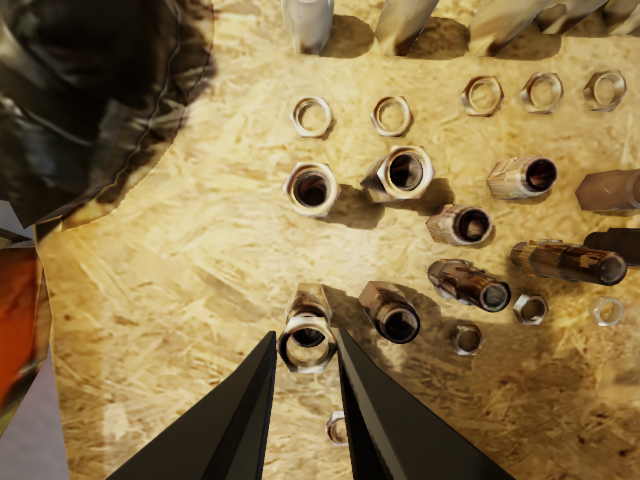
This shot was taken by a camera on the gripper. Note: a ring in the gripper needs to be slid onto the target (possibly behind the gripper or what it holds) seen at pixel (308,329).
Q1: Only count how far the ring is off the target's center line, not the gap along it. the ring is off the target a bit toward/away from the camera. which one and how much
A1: toward, 2 mm
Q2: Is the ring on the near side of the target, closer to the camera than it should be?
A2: Yes
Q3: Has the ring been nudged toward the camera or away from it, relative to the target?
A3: Toward it
